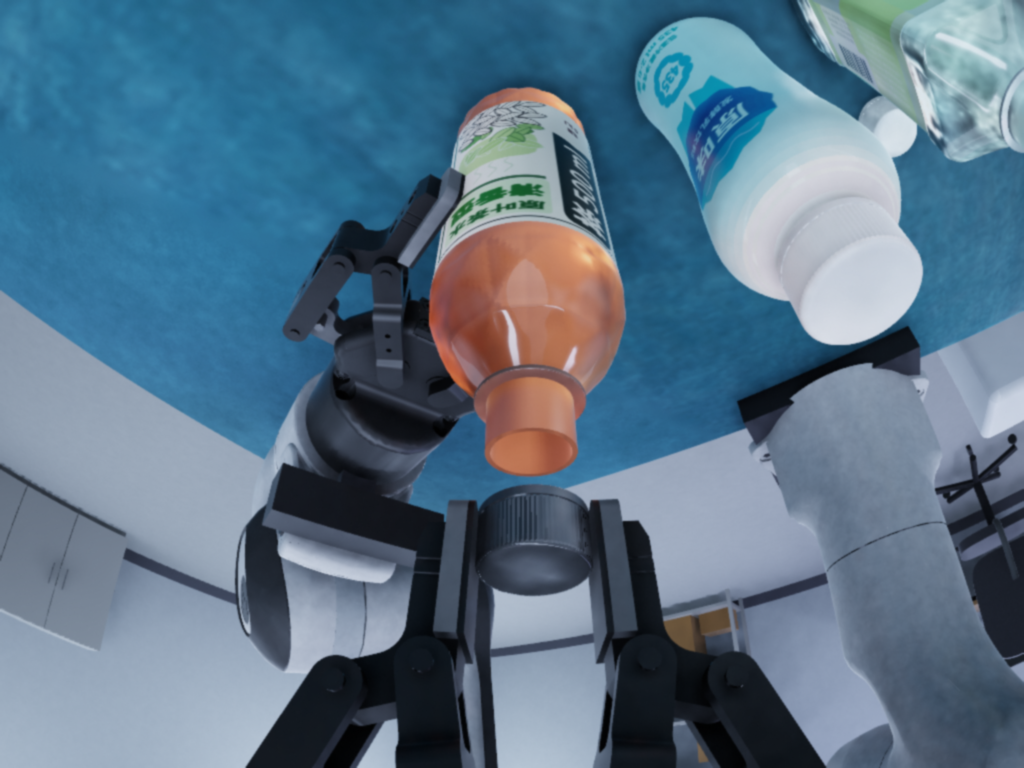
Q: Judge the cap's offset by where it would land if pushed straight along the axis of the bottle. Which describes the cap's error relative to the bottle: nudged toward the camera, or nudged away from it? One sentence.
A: It's nudged away from the camera.
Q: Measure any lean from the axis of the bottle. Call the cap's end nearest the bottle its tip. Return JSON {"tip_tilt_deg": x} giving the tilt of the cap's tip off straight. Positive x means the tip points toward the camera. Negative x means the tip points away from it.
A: {"tip_tilt_deg": -9}
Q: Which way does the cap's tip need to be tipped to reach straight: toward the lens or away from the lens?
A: Toward the lens, by 9°.
